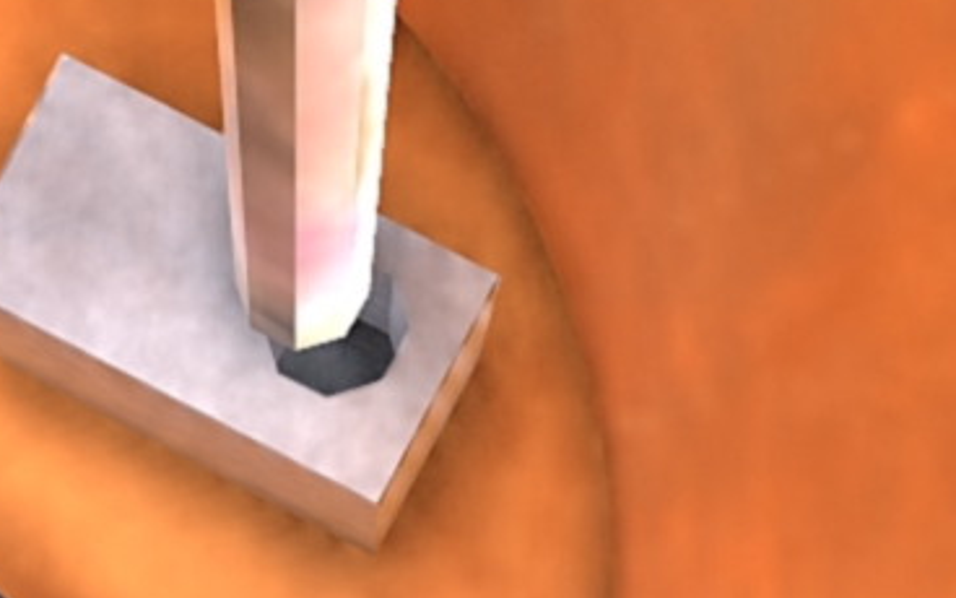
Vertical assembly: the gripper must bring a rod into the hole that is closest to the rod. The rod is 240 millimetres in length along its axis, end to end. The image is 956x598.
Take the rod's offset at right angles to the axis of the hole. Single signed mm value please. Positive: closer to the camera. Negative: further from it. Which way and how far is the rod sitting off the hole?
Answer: -2.6
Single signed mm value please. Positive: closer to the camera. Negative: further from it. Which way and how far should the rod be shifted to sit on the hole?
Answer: 2.6
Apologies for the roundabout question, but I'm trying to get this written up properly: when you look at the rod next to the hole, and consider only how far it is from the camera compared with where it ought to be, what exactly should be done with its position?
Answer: Move it closer to the camera
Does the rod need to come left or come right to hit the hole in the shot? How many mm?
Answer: Right, 2.4 mm
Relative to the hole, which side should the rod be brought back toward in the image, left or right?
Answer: Right
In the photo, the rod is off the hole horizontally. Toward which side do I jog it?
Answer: The right side
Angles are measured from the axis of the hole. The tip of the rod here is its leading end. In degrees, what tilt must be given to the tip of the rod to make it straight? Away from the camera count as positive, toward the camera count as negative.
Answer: +8°
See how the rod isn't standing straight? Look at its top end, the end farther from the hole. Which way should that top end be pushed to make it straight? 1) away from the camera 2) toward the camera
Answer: 2
